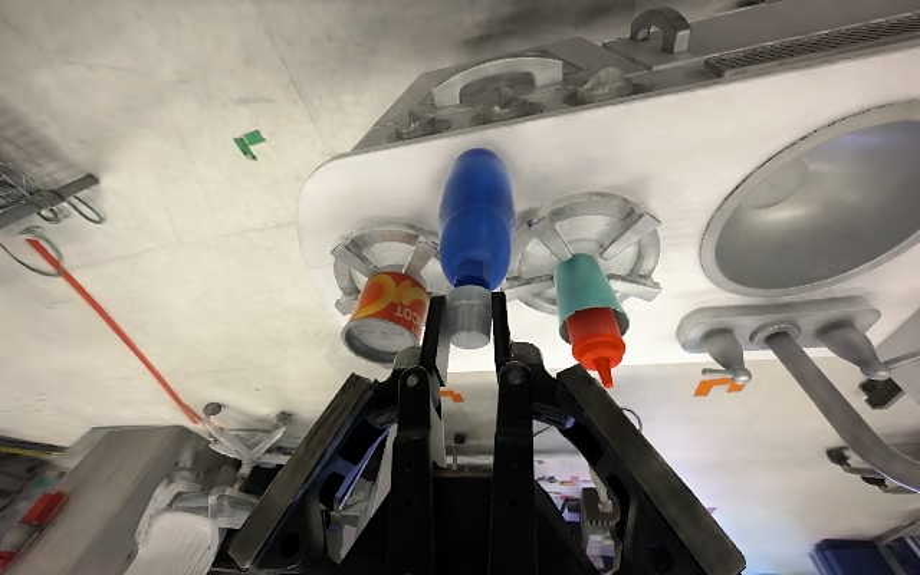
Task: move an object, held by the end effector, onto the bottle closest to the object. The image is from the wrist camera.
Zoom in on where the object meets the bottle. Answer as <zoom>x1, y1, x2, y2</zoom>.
<zoom>380, 230, 530, 380</zoom>
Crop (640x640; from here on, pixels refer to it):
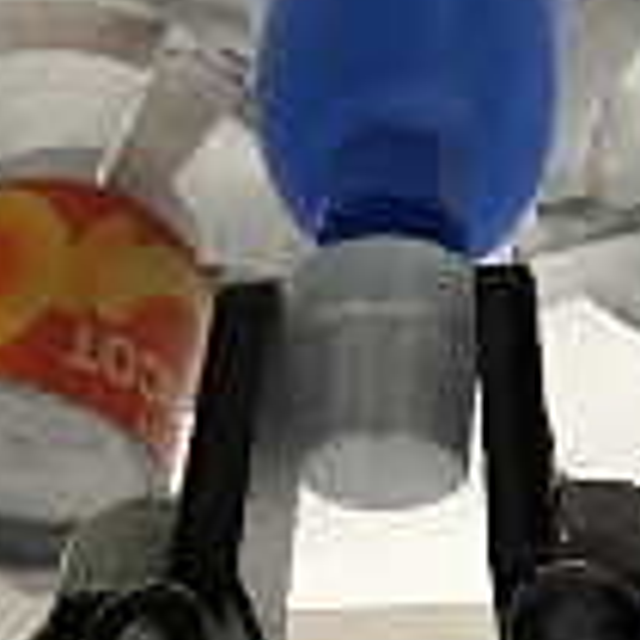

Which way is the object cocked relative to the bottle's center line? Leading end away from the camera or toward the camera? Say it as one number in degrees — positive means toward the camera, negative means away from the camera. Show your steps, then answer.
Leading end at (385, 296)
20 mm back along its center line: (382, 447)
If it were straight, that would be at (374, 428)
The difference has a component of 21.0 px away from the camera
At about 5.85 px/mm, that's 21.0 / 5.85 = 3.6 mm
Its back end leans asin(3.6 / 20) = 10° that way, so its leading end points toward the camera
Answer: 10

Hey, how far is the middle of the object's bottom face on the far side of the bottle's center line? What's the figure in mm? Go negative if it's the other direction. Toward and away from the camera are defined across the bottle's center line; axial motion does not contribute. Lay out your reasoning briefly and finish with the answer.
Leading end at (385, 296), bottle at (391, 243)
Gap along the axis ≈ 9.1 mm
Pushed straight on, it lands at (389, 243)
Its miss has a component of 0.7 px away from the camera
Scale that way ≈ 5.96 px/mm
Offset = 0.7 / 5.96 = 0.1 mm
Answer: 0.1

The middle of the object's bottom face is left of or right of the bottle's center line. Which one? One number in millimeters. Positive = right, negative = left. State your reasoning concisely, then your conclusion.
Leading end at (385, 296), bottle at (391, 243)
Gap along the axis ≈ 9.1 mm
Pushed straight on, it lands at (389, 243)
Its miss has a component of 1.9 px left
Scale that way ≈ 8.08 px/mm
Offset = 1.9 / 8.08 = 0.2 mm
Answer: -0.2

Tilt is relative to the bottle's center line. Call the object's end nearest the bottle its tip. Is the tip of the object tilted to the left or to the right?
The tip is tilted to the left.

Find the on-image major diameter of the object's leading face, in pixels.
207

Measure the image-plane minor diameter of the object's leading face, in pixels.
118

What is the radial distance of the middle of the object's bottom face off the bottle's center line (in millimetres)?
0.3
